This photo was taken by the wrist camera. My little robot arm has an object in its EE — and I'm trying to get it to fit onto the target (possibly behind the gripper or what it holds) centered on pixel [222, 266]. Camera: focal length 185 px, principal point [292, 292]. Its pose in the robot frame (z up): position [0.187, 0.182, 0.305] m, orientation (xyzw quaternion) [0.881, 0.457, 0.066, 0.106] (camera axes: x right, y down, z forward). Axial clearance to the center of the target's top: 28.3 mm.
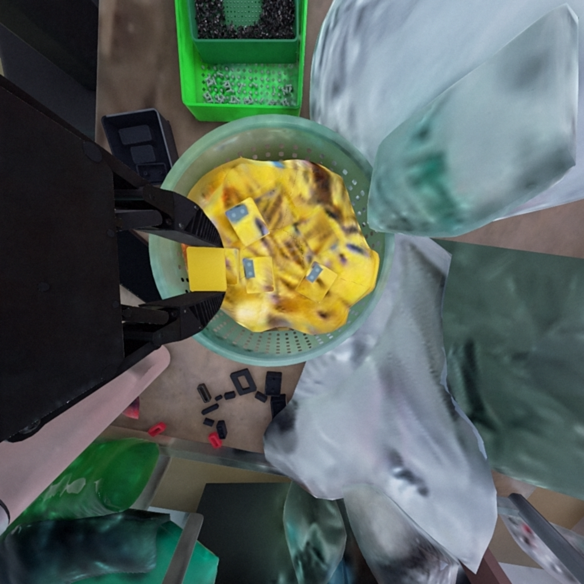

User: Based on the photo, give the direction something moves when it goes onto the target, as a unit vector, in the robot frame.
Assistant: [0.00, 0.00, -1.00]
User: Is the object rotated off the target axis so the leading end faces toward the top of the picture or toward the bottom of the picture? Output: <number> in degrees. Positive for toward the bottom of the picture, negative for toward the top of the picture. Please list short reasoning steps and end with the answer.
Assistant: Leading end at [208, 269]
10 mm back along its center line: [205, 269]
If it were straight, that would be at [203, 270]
The difference has a component of 0.8 px toward the top of the picture
At about 1.16 px/mm, that's 0.8 / 1.16 = 0.7 mm
Its tail end leans asin(0.7 / 10) = 4° that way, so its leading end points toward the bottom of the picture
Final answer: +4
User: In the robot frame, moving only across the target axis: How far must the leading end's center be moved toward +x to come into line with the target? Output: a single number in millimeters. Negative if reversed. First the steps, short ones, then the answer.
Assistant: Move toward the bottom of the picture ≈ 1.9 mm, along [0.95, -0.30, 0.00]
Move away from the viewer ≈ -3.3 mm, along [-0.30, -0.95, 0.00]
x: 1.9 × 0.95 + -3.3 × -0.3 = 2.8 mm
Final answer: +2.8
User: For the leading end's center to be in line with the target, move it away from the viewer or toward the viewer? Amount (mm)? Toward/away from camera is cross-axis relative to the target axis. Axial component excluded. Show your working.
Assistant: Leading end at [208, 269], target at [222, 266]
Gap along the axis ≈ 28.3 mm
Pushed straight on, it lands at [219, 266]
Its miss has a component of 2.9 px away from the viewer
Scale that way ≈ 0.89 px/mm
Offset = 2.9 / 0.89 = 3.3 mm
Final answer: Toward, 3.3 mm
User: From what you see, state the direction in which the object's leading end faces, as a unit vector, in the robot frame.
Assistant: [0.02, -0.17, -0.99]
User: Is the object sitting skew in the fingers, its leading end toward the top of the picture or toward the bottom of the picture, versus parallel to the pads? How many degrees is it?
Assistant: Unclear from this view: somewhere between 19° up and 13° down. I'd look again from closer, or from another side.
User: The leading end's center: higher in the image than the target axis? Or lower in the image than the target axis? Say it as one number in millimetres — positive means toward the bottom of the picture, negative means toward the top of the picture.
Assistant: -1.9
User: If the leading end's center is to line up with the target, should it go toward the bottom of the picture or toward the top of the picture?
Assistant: Down
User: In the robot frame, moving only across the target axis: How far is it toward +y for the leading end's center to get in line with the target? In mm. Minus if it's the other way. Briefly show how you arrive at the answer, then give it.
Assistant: Move toward the bottom of the picture ≈ 1.9 mm, along [0.95, -0.30, 0.00]
Move away from the viewer ≈ -3.3 mm, along [-0.30, -0.95, 0.00]
y: 1.9 × -0.3 + -3.3 × -0.95 = 2.6 mm
Final answer: +2.6
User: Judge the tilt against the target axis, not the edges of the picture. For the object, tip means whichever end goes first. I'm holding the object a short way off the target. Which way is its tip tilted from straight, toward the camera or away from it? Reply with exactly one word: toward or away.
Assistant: away
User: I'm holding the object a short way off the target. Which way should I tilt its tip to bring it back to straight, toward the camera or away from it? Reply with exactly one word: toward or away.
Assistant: toward
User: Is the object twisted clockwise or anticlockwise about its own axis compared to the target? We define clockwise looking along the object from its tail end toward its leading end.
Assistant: Anticlockwise
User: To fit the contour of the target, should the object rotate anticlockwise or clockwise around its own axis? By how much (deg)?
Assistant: Clockwise, 4°
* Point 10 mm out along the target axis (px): [219, 267]
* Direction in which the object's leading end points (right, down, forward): [-0.14, -0.14, 0.98]
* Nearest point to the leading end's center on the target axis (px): [212, 270]
